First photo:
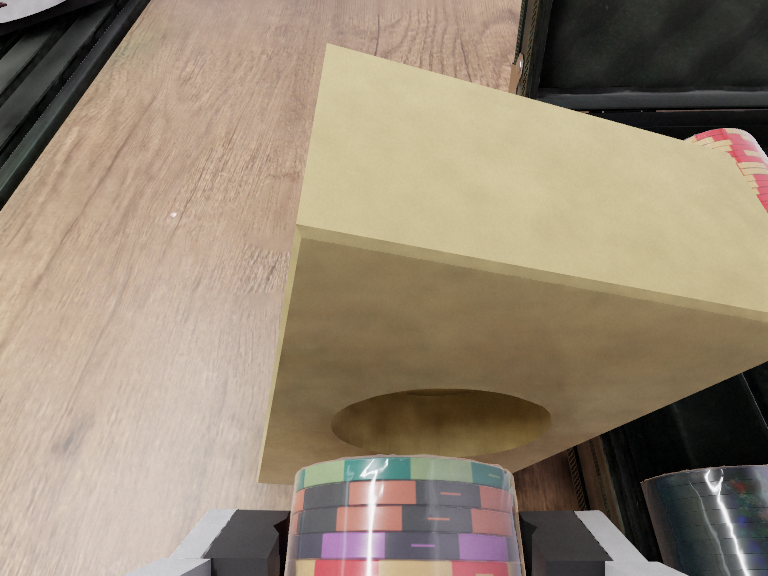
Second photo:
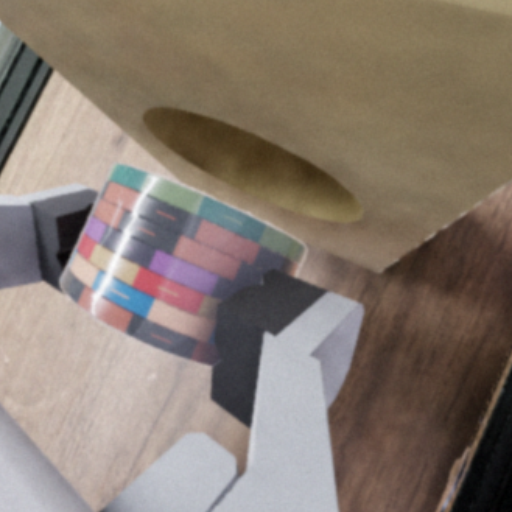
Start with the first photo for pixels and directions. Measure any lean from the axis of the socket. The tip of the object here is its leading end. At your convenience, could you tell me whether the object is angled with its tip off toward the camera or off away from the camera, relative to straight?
Toward
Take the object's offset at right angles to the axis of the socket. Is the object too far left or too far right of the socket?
left
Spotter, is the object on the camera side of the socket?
No
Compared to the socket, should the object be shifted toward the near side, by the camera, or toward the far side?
Toward the near side, 3.0 mm.
